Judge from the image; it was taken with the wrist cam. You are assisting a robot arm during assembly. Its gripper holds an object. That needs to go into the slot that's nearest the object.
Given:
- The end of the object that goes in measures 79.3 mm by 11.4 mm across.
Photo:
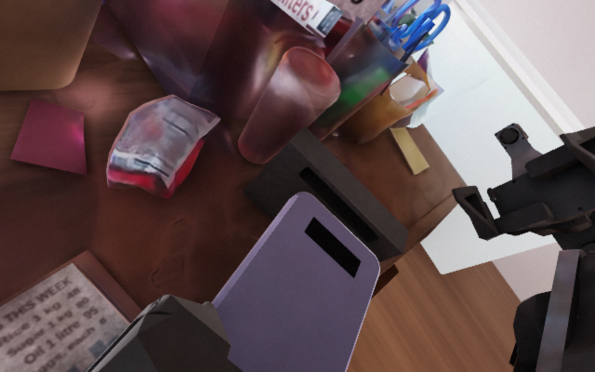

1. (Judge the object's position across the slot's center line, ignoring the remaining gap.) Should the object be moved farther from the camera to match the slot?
Yes
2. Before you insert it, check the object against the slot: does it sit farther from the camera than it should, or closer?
Closer
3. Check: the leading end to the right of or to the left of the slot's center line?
right
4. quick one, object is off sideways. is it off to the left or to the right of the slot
to the right
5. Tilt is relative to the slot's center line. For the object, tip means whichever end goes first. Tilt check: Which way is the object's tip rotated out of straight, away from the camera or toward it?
The tip is rotated 5° toward the camera.
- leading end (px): (340, 226)
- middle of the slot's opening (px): (339, 206)
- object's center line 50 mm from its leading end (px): (308, 286)
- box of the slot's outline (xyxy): [297, 165, 381, 244]
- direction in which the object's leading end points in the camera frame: [0.46, -0.60, 0.65]
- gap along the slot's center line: 27.7 mm
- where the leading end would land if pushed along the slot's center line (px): (352, 203)
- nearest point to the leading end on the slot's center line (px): (326, 229)
